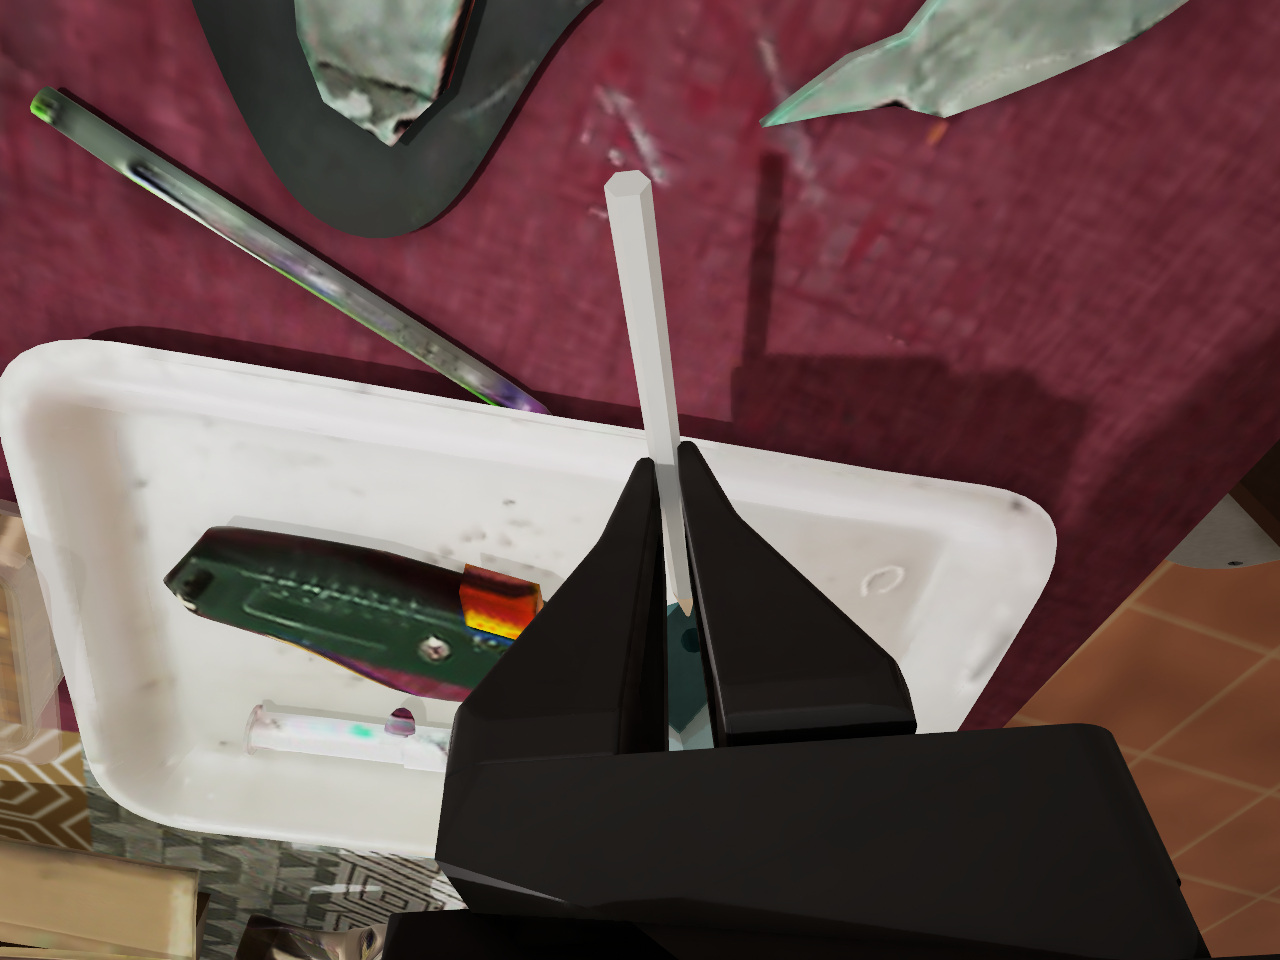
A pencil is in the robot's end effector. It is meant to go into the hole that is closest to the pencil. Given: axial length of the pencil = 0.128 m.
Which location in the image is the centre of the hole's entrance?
[694, 640]
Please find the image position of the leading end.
[687, 614]
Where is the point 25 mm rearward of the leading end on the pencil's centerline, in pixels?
[681, 567]
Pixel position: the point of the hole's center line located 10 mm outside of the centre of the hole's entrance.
[691, 623]
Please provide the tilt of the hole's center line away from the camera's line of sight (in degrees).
24
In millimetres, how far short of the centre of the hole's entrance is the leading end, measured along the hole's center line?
2.5 mm
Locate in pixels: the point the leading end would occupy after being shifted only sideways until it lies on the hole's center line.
[693, 635]
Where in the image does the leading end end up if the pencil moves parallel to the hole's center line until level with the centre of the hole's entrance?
[688, 618]
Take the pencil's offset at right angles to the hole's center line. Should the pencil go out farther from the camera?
No
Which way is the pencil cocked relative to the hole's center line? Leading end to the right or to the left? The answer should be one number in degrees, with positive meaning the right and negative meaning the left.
-1
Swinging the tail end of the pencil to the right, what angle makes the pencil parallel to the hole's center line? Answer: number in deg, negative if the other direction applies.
-1
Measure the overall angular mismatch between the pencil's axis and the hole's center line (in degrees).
1
